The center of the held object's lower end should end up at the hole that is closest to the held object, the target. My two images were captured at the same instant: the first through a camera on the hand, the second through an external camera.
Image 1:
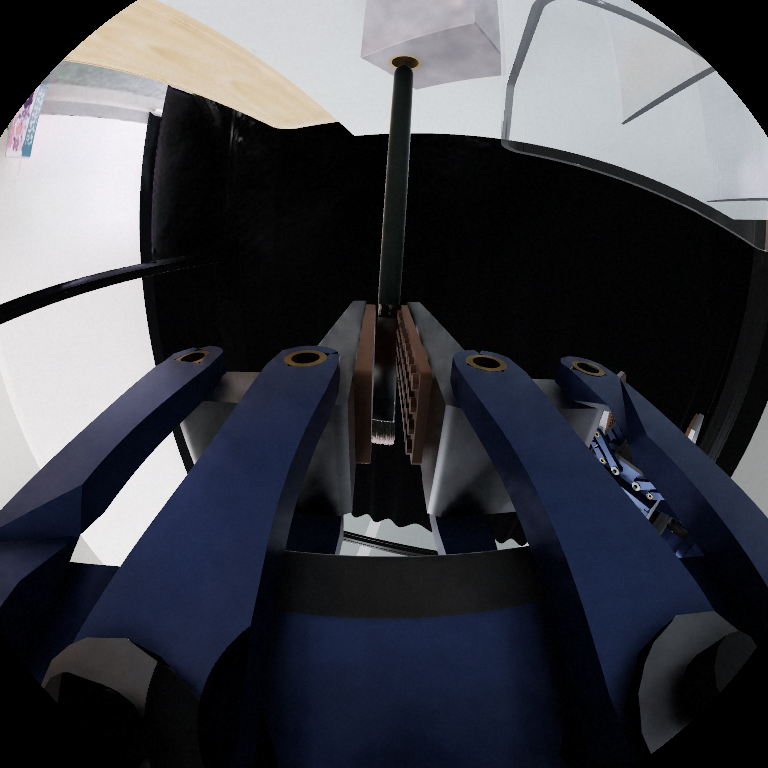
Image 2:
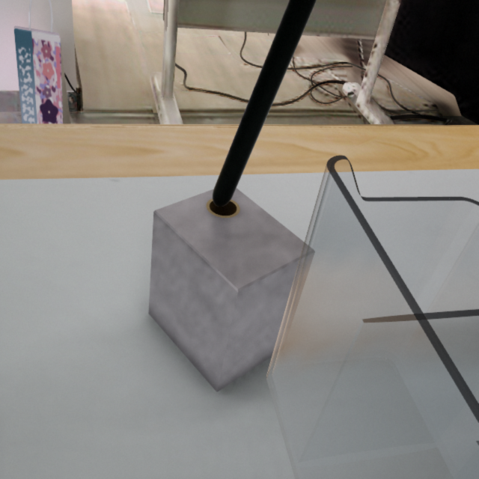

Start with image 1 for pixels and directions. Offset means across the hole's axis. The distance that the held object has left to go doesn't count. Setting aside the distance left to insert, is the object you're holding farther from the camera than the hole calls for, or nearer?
Farther
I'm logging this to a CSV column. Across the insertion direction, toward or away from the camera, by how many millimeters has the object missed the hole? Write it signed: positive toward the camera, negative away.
-2.1
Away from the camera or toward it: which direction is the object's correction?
Toward the camera.
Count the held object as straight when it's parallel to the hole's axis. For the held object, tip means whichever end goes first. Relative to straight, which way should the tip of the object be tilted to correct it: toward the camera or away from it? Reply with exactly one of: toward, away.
toward
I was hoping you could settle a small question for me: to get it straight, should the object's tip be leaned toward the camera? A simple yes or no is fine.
Yes
